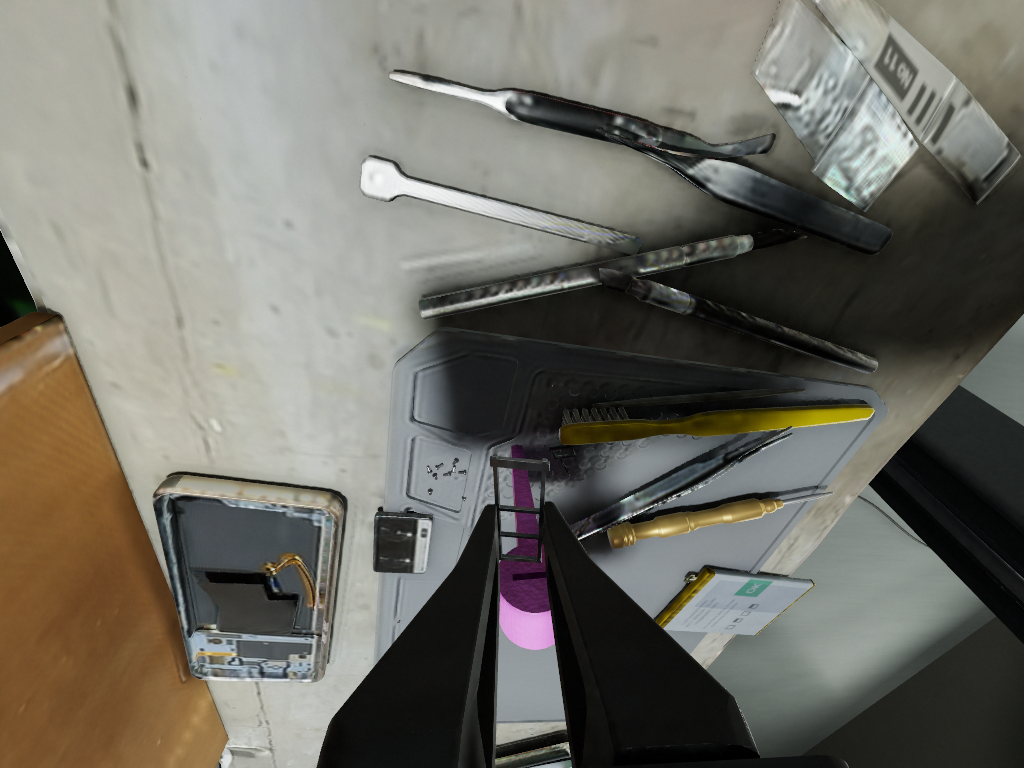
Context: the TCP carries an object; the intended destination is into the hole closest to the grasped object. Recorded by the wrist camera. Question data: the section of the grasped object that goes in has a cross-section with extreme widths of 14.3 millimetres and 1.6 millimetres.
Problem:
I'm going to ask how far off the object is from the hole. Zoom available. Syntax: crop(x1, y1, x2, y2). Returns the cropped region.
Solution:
crop(400, 410, 600, 610)
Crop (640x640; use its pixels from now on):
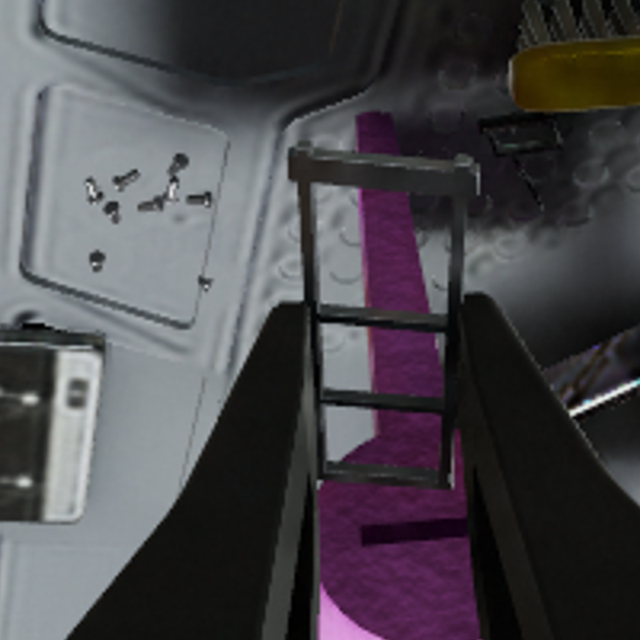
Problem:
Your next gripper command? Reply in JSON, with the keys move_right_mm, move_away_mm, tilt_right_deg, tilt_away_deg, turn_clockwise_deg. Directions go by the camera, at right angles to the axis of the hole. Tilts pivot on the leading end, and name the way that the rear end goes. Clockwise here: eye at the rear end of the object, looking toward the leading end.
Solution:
{"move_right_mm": 4.9, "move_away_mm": 3.5, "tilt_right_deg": 0, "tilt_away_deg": -5, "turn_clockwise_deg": -14}
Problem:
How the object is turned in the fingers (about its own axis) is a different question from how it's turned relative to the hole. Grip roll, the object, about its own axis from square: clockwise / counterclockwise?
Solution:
clockwise
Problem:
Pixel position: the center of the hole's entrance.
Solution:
(430, 530)
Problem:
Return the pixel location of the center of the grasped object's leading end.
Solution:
(382, 483)
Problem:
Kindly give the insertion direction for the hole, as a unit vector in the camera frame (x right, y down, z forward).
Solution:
[0.02, 0.82, 0.57]
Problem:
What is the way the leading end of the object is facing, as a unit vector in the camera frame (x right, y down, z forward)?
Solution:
[0.01, 0.87, 0.50]
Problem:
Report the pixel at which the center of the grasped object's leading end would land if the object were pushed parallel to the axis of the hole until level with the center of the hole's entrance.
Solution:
(384, 560)
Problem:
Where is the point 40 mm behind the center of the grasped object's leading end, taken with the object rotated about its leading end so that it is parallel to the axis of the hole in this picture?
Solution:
(376, 201)
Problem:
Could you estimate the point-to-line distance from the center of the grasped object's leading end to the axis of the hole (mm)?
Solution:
6.0 mm
